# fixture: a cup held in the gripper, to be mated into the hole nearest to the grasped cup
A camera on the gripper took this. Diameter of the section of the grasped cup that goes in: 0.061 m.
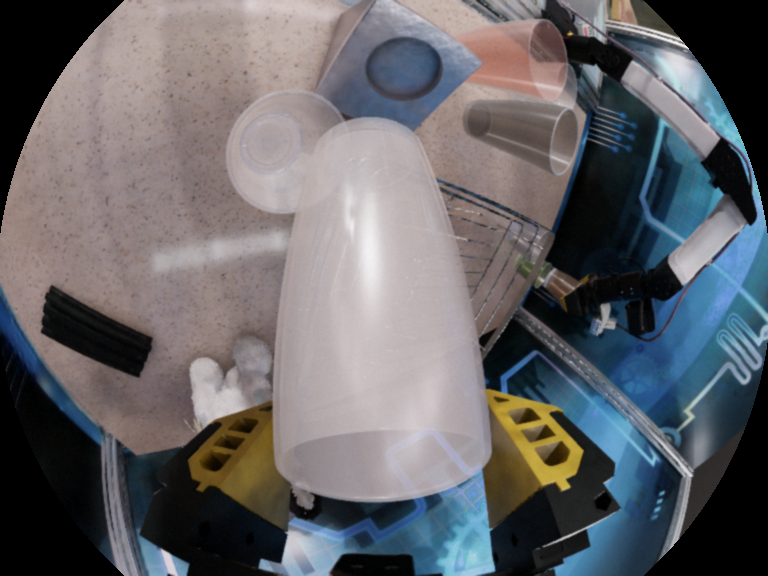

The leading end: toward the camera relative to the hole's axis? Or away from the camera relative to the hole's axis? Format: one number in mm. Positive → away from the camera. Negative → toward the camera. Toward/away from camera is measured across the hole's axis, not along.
0.9

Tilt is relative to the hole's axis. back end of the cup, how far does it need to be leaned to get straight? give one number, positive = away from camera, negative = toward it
-3.6°

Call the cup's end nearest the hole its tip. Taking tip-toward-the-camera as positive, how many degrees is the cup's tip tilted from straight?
3.6 degrees

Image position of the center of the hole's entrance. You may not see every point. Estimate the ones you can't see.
(404, 70)

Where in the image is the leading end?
(368, 158)

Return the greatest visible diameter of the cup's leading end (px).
110 px

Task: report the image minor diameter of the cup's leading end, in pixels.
75 px

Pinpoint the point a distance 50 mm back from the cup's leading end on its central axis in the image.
(371, 240)

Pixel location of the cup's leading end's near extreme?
(357, 116)

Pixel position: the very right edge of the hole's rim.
(442, 68)

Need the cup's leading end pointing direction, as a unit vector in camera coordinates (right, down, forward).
[-0.06, -0.96, 0.28]

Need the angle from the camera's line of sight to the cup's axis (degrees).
45.6 deg

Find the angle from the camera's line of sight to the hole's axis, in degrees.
24.2 deg

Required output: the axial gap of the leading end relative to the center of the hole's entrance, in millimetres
108.5 mm

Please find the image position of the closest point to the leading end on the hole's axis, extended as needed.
(425, 150)

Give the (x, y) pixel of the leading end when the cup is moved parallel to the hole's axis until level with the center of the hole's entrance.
(367, 76)
